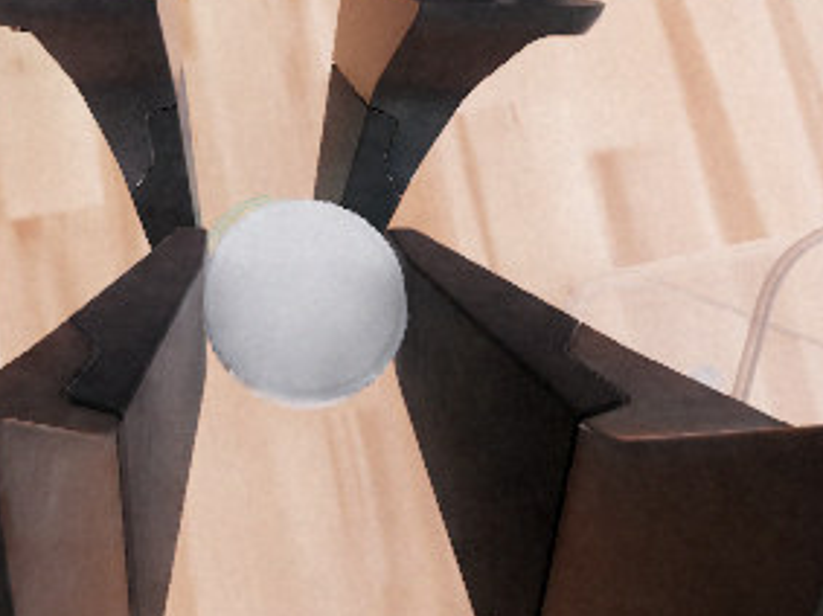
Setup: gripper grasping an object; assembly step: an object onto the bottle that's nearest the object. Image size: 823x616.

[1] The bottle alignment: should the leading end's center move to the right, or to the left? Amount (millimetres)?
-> left, 1.2 mm
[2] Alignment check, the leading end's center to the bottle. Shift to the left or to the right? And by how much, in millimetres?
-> left, 1.2 mm
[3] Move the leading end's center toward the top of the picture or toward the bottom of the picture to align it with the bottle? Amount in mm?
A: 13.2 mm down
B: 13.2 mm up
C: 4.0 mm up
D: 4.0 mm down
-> C
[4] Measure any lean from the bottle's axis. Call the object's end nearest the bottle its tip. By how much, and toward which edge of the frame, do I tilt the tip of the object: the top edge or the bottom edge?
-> 16° toward the top edge
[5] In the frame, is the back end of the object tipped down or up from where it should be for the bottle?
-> up
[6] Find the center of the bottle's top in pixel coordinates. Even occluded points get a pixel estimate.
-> (283, 275)
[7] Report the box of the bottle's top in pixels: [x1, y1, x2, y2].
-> [206, 197, 360, 354]
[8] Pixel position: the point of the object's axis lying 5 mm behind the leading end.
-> (303, 297)
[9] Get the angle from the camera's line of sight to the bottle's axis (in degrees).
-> 7°
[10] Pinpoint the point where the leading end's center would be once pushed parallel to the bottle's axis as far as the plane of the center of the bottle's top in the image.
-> (291, 303)
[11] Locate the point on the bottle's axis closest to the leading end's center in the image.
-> (291, 276)
